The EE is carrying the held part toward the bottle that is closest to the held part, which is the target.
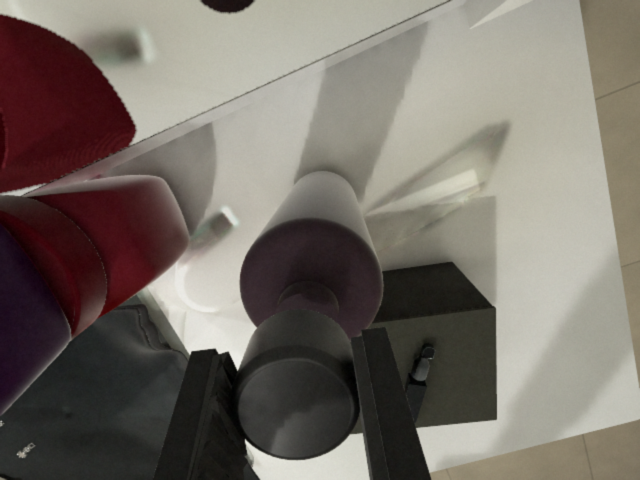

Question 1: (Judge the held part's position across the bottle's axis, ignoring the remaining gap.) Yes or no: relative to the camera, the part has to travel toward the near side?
No

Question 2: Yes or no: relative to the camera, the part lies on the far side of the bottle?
No

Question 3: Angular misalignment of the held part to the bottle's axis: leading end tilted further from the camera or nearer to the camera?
further

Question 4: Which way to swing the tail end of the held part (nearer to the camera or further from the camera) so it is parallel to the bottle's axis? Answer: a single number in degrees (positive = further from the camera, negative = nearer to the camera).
+5

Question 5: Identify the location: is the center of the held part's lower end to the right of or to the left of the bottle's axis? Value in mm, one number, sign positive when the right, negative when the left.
-0.5
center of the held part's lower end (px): (299, 357)
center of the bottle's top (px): (306, 322)
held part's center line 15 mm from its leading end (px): (296, 388)
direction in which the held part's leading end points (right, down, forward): [-0.01, -0.23, 0.97]
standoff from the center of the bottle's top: 25.1 mm
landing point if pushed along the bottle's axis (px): (305, 315)
